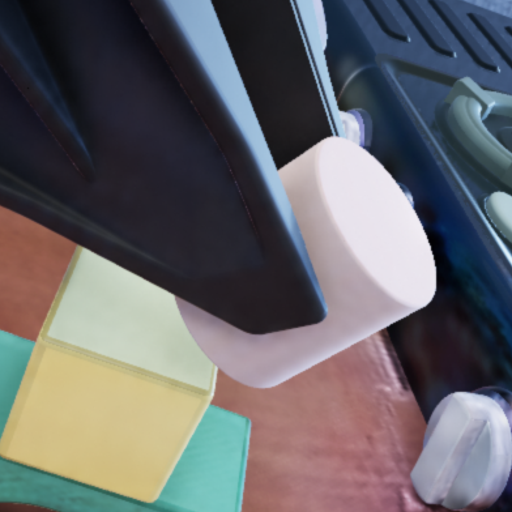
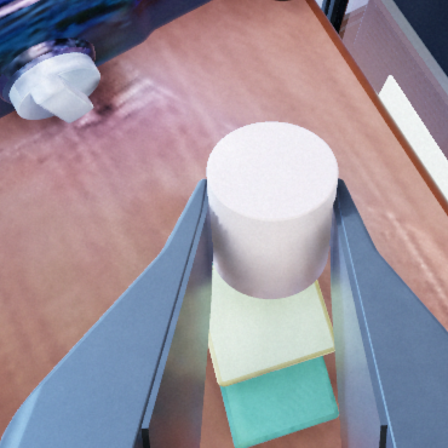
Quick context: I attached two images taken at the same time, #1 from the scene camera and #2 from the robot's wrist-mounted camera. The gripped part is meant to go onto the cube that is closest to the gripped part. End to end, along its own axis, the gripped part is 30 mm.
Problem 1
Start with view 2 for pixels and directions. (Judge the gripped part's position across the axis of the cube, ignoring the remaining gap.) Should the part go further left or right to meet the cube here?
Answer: left
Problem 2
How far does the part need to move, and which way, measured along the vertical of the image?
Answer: 13.7 mm toward the bottom
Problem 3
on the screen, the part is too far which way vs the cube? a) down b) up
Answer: b
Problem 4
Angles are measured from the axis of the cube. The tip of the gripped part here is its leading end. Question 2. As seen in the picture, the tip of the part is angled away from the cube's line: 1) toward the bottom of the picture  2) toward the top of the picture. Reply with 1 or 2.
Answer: 1
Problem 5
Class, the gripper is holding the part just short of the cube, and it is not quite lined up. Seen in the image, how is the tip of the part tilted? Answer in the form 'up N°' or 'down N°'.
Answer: down 27°
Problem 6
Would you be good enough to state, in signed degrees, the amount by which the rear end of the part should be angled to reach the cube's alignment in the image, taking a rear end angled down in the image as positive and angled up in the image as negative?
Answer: +27°
